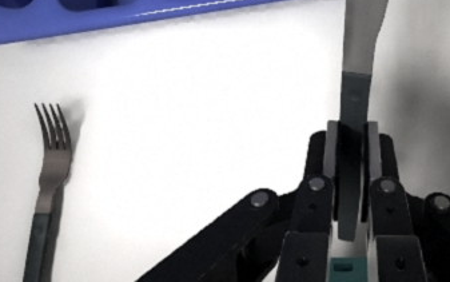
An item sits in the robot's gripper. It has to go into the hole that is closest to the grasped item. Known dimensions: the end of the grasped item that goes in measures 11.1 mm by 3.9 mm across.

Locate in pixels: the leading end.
[346, 239]

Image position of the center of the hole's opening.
[343, 267]

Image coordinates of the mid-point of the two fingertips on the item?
[351, 137]

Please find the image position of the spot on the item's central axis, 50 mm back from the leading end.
[350, 176]

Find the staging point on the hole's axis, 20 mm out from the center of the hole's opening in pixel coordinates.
[344, 248]

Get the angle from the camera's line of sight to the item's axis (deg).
32°

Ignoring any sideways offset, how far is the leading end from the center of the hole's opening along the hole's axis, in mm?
30 mm

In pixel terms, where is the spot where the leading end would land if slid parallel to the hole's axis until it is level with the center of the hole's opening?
[344, 269]

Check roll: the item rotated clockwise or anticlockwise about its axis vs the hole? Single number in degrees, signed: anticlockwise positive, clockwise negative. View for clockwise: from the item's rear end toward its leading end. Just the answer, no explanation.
-10

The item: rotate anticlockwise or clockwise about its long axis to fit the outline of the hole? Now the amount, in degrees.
Anticlockwise, 10°

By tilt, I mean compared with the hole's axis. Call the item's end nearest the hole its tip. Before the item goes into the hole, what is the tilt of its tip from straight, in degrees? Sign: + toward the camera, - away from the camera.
+2°

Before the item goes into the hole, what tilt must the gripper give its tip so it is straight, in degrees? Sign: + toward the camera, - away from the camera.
-2°

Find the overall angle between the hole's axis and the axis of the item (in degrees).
2°
